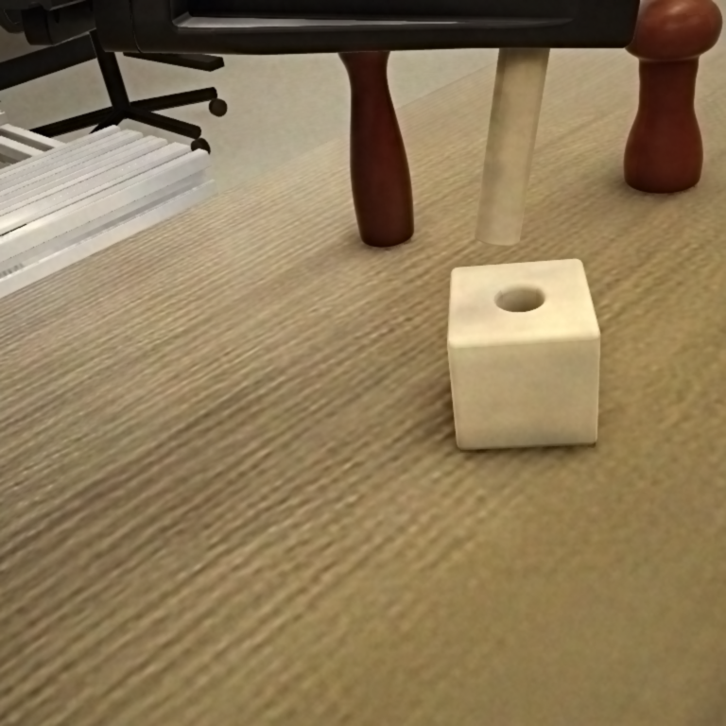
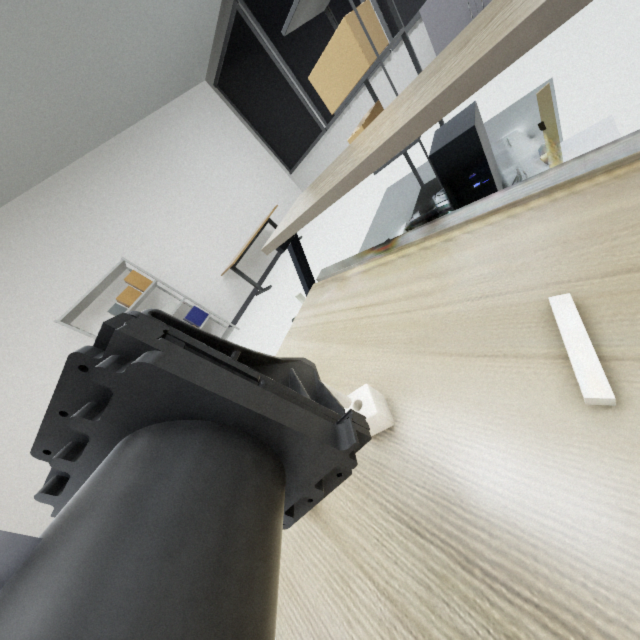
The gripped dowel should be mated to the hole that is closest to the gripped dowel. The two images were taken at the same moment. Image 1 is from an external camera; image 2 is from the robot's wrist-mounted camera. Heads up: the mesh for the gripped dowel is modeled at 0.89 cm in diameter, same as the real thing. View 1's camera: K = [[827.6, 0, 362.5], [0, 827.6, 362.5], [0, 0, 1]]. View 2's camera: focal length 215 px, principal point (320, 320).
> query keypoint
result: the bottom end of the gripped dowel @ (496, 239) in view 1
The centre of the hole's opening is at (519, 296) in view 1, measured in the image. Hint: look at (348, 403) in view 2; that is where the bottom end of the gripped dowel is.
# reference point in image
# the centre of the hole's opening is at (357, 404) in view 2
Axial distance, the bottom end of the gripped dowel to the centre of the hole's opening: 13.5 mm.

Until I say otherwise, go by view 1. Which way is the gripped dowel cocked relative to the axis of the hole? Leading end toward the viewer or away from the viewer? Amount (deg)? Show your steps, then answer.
If it were straight, the gripped dowel would be seen about 62° from end-on
It's seen about 72° from end-on
Its back end leans 72 - 62 = 10° away from the viewer, so its leading end points toward the viewer
=> 10° toward
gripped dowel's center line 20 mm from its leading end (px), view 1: (511, 136)
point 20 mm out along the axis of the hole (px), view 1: (516, 207)
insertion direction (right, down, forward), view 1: [0.14, 0.81, 0.57]
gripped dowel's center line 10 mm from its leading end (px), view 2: (338, 398)
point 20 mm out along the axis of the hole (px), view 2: (342, 396)
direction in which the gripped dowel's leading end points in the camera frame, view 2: [0.80, 0.54, 0.26]
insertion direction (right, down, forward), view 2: [0.69, 0.55, 0.48]
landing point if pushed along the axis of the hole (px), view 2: (358, 409)
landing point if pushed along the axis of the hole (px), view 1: (499, 297)
